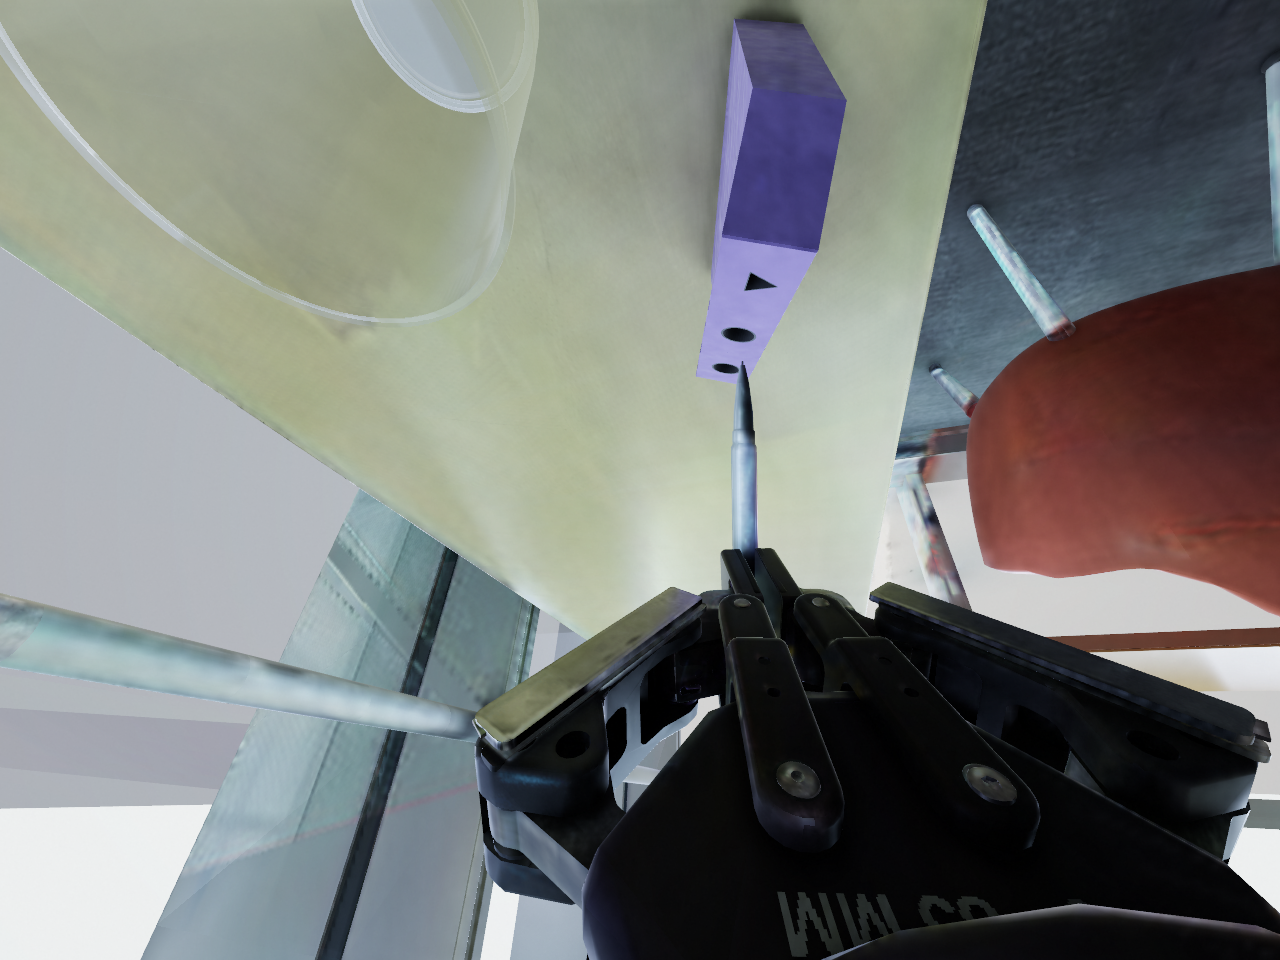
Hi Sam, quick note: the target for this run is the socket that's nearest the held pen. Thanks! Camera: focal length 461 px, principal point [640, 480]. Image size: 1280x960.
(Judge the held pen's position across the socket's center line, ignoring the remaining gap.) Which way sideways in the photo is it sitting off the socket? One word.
right

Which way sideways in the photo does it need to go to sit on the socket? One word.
left

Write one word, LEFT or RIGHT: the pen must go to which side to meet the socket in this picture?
LEFT

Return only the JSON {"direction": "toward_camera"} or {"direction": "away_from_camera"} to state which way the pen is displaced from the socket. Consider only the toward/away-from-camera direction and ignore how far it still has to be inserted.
{"direction": "toward_camera"}

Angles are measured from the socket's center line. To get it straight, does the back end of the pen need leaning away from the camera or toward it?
Toward the camera

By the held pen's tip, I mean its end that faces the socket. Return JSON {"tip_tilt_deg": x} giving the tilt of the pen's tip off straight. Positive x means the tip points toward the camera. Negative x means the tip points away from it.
{"tip_tilt_deg": 7.4}

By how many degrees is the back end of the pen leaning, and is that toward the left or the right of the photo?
12.0°, toward the right.

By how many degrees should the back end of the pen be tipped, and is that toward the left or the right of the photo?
12.0°, toward the left.

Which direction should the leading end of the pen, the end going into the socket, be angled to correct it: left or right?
right
